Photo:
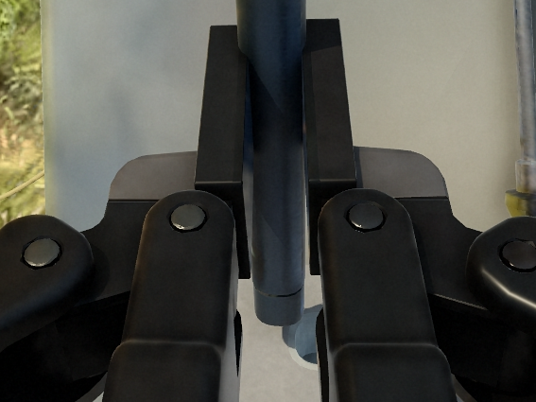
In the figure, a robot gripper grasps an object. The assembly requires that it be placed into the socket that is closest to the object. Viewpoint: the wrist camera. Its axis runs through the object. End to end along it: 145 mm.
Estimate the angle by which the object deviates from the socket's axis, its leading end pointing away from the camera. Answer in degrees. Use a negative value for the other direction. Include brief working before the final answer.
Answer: Leading end at (279, 307)
50 mm back along its center line: (275, 142)
If it were straight, that would be at (273, 128)
The difference has a component of 13.0 px nearer to the camera
At about 3.53 px/mm, that's 13.0 / 3.53 = 3.7 mm
Its tail end leans asin(3.7 / 50) = 4° that way, so its leading end points further from the camera
=> 4

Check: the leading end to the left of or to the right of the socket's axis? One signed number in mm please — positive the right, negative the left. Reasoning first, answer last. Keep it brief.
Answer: Leading end at (279, 307), socket at (323, 340)
Gap along the axis ≈ 11.1 mm
Pushed straight in, it lands at (280, 340)
Its miss has a component of 42.7 px to the left
Scale that way ≈ 4.49 px/mm
Offset = 42.7 / 4.49 = 9.5 mm
=> -9.5

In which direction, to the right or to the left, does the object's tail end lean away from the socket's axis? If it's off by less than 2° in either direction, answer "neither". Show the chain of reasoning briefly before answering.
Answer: Leading end at (279, 307)
50 mm back along its center line: (275, 142)
If it were straight, that would be at (273, 128)
The difference has a component of 2.1 px to the right
At about 5.46 px/mm, that's 2.1 / 5.46 = 0.4 mm
Its tail end leans asin(0.4 / 50) = 0° that way
=> neither
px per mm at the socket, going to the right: 4.5
